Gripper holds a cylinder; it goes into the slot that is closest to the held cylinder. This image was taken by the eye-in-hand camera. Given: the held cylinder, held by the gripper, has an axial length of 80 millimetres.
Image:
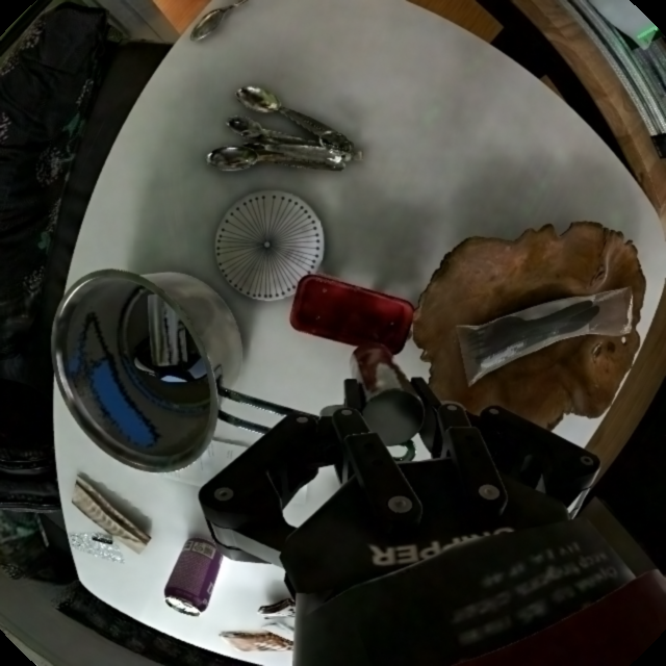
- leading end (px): (371, 363)
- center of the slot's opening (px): (352, 316)
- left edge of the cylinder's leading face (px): (349, 363)
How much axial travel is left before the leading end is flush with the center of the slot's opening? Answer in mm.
Hard to tell when looking along the axis: probably 23 to 49 mm. A look from the side would settle it.
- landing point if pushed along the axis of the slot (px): (366, 348)
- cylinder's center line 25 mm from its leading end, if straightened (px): (376, 376)
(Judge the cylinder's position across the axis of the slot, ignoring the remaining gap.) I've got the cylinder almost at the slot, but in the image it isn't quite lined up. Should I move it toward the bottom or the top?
top
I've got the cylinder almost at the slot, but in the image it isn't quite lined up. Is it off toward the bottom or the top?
bottom
